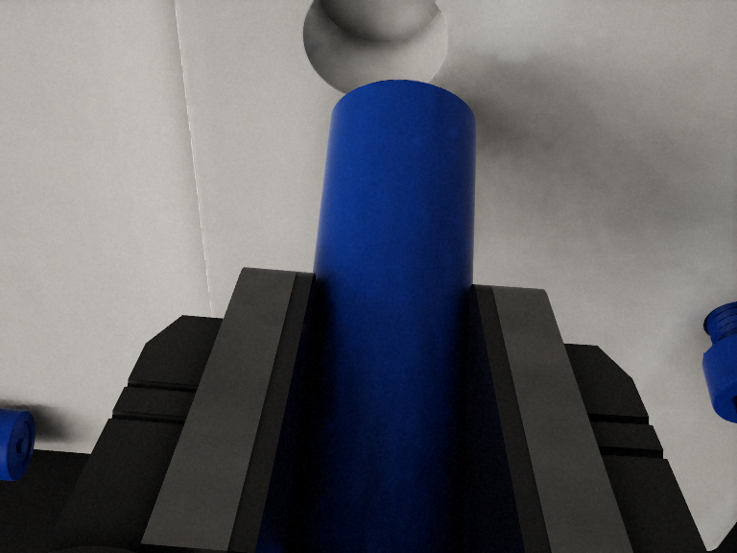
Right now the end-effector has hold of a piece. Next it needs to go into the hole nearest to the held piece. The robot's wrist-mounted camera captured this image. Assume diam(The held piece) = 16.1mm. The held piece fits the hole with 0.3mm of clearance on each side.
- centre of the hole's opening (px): (375, 40)
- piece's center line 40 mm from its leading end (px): (377, 487)

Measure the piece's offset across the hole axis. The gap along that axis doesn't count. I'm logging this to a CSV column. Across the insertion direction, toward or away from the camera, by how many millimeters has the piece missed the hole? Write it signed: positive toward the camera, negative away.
-2.8

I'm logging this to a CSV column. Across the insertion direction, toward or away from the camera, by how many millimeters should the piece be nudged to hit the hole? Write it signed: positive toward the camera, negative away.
2.8

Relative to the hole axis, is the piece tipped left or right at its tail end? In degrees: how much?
0 degrees
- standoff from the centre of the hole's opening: 11.9 mm
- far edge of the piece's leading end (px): (399, 163)
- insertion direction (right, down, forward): [0.06, -0.72, 0.69]

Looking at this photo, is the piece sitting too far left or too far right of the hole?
It's sitting too far right.

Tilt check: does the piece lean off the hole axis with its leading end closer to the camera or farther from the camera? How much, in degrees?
closer, 18 degrees

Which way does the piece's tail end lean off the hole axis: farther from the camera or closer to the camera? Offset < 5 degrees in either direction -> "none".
farther
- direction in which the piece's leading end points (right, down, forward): [0.08, -0.90, 0.43]
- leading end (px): (403, 123)
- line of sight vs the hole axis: 31 degrees
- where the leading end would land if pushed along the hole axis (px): (406, 63)
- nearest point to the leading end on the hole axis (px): (369, 99)
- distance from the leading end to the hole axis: 4.8 mm
